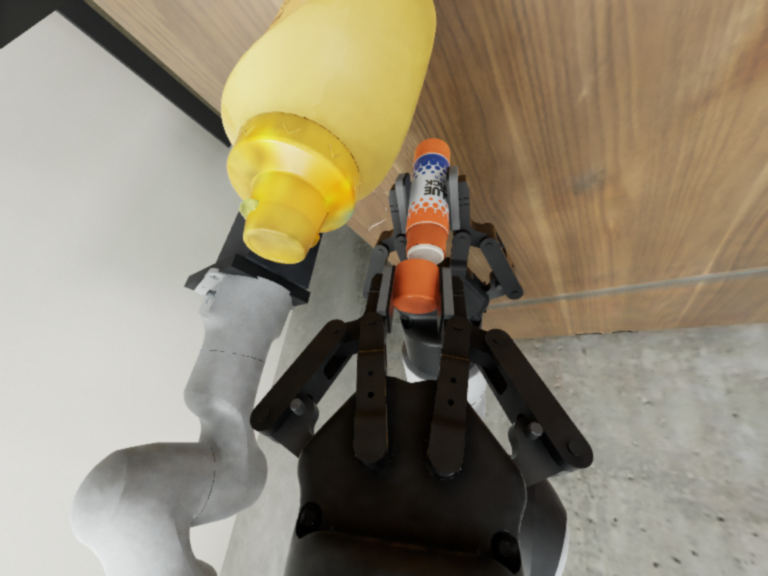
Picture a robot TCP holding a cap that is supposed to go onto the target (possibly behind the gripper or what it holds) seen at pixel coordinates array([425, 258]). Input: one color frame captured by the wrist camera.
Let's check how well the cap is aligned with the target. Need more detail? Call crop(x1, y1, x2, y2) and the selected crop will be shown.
crop(350, 220, 460, 330)
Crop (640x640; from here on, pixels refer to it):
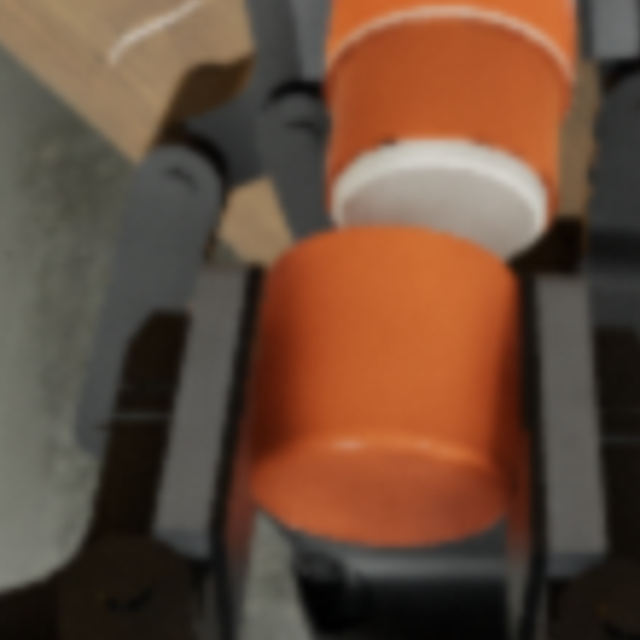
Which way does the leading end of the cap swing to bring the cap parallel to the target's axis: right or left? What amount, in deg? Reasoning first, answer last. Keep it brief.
Leading end at (390, 292)
20 mm back along its center line: (381, 460)
If it were straight, that would be at (379, 459)
The difference has a component of 2.4 px right
At about 9.77 px/mm, that's 2.4 / 9.77 = 0.2 mm
Its tail end leans asin(0.2 / 20) = 1° that way, so its leading end points left
=> right, 1°
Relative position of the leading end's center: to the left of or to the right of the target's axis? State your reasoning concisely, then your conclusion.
Leading end at (390, 292), target at (438, 222)
Gap along the axis ≈ 6.2 mm
Pushed straight on, it lands at (394, 243)
Its miss has a component of 43.3 px left
Scale that way ≈ 9.27 px/mm
Offset = 43.3 / 9.27 = 4.7 mm
=> left
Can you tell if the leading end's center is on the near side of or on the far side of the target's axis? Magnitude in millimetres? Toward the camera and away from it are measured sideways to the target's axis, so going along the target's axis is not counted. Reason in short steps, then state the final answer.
Leading end at (390, 292), target at (438, 222)
Gap along the axis ≈ 6.2 mm
Pushed straight on, it lands at (394, 243)
Its miss has a component of 22.8 px to the far side
Scale that way ≈ 4.95 px/mm
Offset = 22.8 / 4.95 = 4.6 mm
=> far side, 4.6 mm
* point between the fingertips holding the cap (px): (386, 369)
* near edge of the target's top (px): (444, 161)
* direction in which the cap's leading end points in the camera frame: [0.10, -0.89, 0.43]
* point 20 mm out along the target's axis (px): (429, 388)
